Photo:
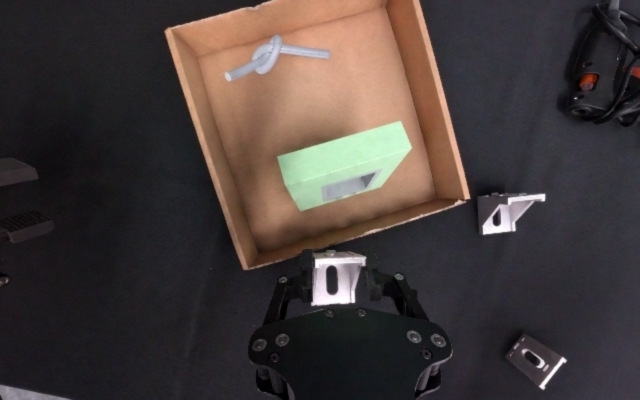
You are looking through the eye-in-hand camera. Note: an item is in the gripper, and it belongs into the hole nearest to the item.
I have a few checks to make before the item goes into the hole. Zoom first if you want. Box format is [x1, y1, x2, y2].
[270, 80, 490, 300]
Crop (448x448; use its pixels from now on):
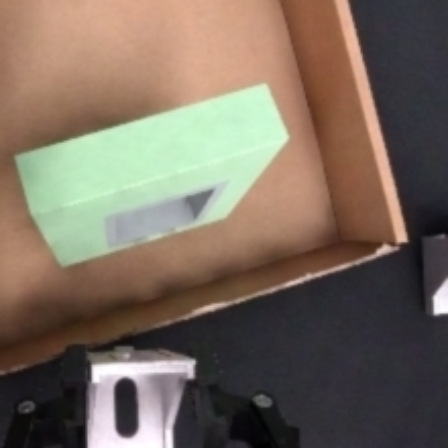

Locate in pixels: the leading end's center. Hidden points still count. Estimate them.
[131, 349]

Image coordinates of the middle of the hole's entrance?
[160, 219]

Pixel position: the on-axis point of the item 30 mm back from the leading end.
[134, 435]

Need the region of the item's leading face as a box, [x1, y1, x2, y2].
[113, 345, 153, 354]

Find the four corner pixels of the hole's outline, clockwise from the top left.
[116, 217], [216, 187], [196, 221], [115, 245]

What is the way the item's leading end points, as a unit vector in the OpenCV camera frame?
[-0.03, -0.99, 0.12]

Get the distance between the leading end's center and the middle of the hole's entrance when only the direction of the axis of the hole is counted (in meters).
0.0433 m

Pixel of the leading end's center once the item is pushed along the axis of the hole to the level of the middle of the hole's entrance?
[97, 239]

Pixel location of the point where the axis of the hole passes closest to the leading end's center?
[198, 328]

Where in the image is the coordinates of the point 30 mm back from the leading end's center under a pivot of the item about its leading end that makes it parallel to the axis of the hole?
[157, 433]

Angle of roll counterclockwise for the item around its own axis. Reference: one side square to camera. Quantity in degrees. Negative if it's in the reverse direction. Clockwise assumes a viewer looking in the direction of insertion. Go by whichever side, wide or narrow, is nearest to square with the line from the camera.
-11

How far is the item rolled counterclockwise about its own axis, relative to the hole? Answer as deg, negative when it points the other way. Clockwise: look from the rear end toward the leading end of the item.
-8

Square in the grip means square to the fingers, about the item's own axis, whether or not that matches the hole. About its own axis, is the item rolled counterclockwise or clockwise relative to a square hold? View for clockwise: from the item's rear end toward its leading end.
clockwise

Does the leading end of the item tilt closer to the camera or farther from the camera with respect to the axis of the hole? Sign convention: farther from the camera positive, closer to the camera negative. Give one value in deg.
-4

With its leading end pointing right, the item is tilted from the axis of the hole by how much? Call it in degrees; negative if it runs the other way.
16

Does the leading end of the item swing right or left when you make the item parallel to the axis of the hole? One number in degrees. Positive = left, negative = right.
16

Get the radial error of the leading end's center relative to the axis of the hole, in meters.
0.0254 m
